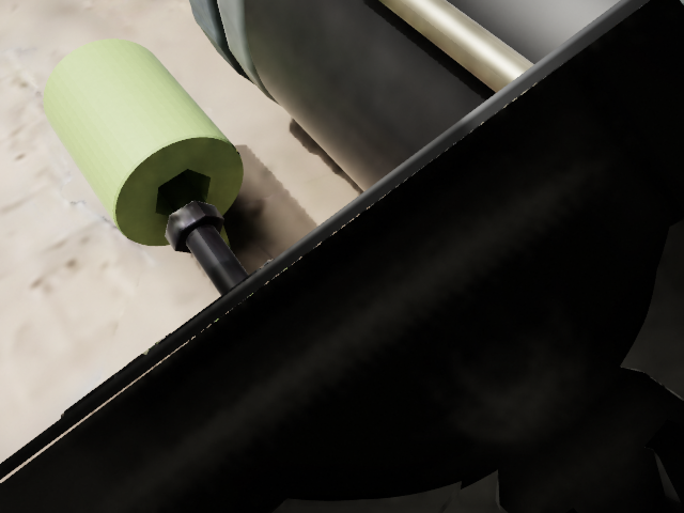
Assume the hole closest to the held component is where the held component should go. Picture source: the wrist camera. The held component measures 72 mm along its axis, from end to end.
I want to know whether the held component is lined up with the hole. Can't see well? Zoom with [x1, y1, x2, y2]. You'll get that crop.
[90, 120, 270, 300]
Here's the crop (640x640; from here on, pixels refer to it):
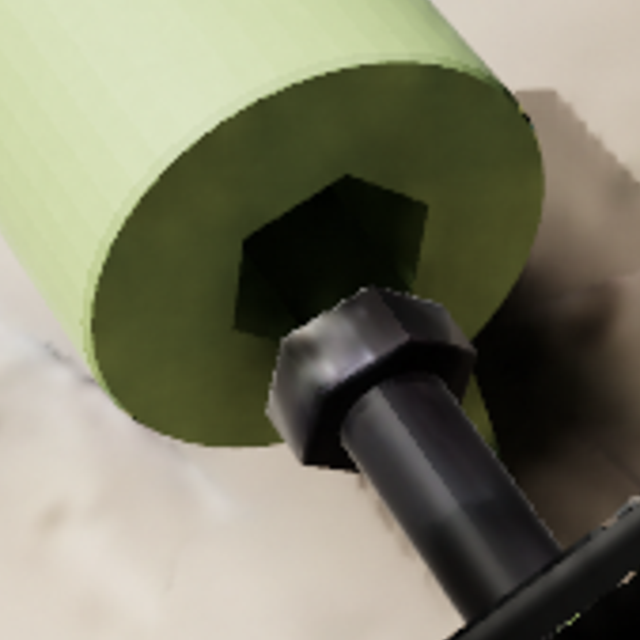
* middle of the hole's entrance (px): [332, 266]
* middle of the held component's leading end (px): [351, 353]
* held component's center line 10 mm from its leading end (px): [428, 463]
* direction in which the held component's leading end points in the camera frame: [-0.58, -0.72, 0.38]
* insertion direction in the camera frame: [-0.60, -0.67, 0.44]
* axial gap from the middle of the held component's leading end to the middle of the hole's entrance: 4 mm
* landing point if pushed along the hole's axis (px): [323, 316]
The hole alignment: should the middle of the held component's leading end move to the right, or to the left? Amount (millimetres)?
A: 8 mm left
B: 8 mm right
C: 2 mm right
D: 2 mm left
C
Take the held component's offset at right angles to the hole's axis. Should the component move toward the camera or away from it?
toward
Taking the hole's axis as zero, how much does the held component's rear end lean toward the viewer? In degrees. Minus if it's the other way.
-4
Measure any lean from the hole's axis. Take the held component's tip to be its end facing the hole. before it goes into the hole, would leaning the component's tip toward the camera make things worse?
yes
